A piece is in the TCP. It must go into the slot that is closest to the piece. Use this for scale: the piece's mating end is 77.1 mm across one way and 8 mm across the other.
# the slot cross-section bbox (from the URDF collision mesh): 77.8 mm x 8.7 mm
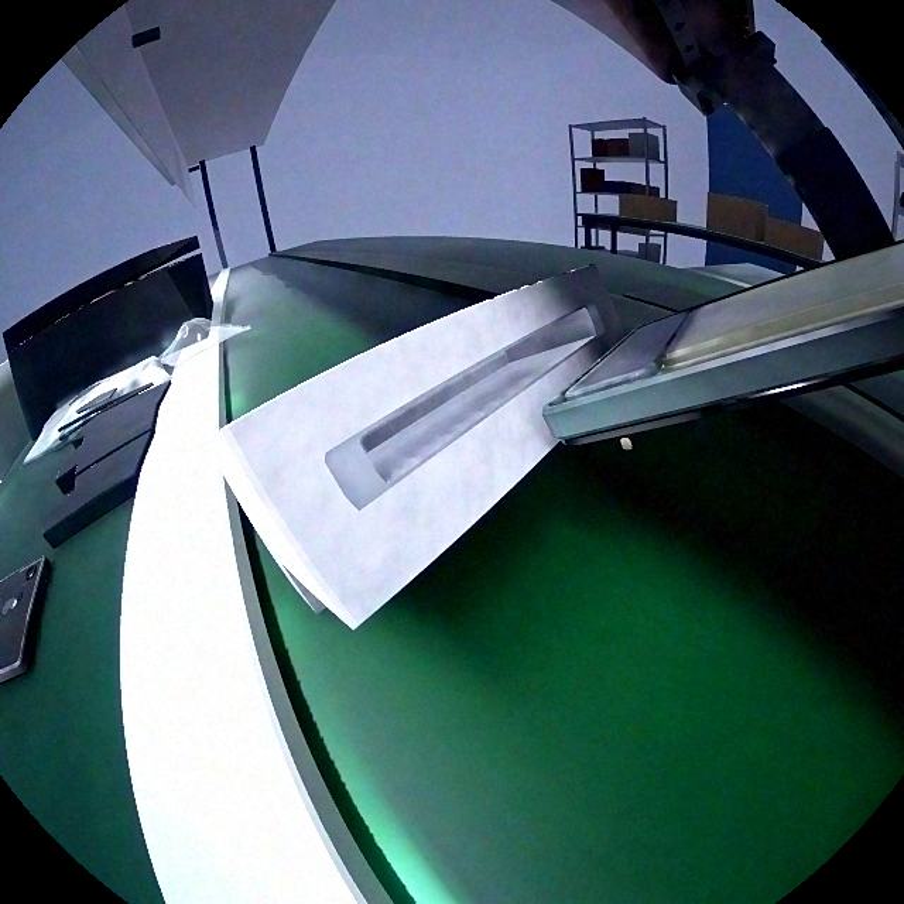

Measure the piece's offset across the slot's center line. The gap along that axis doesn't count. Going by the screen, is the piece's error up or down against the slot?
The error is down on the screen.
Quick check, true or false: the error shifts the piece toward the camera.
False
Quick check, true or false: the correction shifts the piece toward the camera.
True
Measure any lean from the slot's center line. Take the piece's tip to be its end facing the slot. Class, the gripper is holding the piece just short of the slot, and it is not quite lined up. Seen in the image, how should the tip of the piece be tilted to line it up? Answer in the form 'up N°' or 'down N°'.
up 4°
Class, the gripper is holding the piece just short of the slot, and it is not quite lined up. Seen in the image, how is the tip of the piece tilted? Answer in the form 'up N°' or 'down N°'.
down 4°
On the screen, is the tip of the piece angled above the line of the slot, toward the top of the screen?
No
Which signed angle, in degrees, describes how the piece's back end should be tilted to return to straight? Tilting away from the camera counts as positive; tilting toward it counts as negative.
-4°
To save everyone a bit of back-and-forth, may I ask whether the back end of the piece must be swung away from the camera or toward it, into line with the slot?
Toward
